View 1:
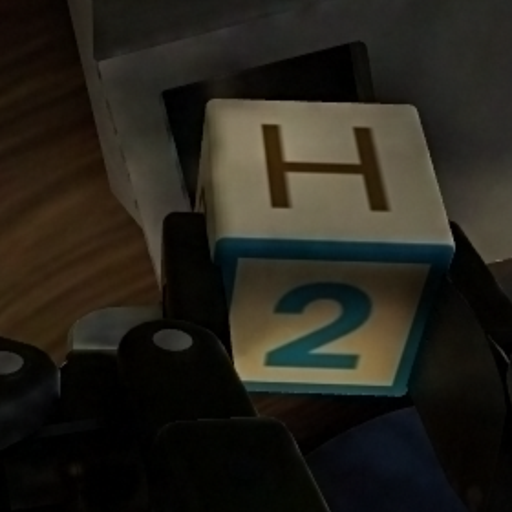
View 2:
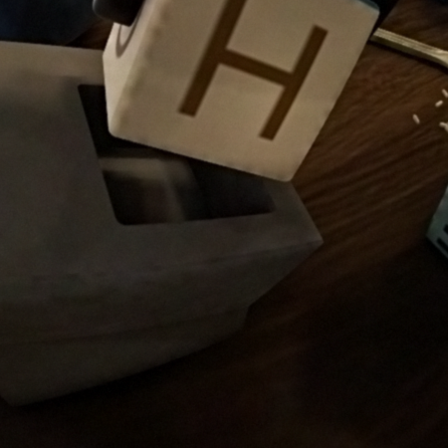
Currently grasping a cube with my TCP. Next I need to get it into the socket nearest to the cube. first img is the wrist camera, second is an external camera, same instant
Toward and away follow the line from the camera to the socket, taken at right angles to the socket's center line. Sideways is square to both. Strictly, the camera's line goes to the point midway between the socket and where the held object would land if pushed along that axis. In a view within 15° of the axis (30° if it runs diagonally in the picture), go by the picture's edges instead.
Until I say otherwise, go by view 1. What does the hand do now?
Tilt the cube's rear end 7 degrees right and 12 degrees closer to the camera, pivoting on its leading end. Roll it 16 degrees counterclockwise, as seen from its rear end. Move the cube 2 mm left. Then guide it straight in.
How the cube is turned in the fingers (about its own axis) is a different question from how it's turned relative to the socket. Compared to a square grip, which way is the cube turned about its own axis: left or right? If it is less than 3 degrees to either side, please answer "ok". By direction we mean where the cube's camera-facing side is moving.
ok
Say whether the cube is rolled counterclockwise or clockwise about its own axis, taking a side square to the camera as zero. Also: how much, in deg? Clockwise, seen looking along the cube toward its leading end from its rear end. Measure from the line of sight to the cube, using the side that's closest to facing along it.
14 degrees clockwise
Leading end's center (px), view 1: [296, 178]
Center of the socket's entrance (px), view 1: [278, 158]
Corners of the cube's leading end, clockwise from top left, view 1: [206, 94], [418, 101], [376, 252], [189, 246]
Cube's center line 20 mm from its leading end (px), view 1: [310, 270]
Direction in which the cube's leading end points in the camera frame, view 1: [0.03, -0.71, 0.70]
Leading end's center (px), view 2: [186, 115]
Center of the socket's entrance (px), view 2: [176, 146]
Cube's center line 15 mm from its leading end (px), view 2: [221, 36]
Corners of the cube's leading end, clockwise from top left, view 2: [100, 58], [236, 101], [290, 186], [106, 138]
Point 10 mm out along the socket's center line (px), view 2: [198, 107]
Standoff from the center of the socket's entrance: 8 mm
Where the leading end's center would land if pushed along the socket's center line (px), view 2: [169, 147]
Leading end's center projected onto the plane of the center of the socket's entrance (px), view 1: [288, 155]
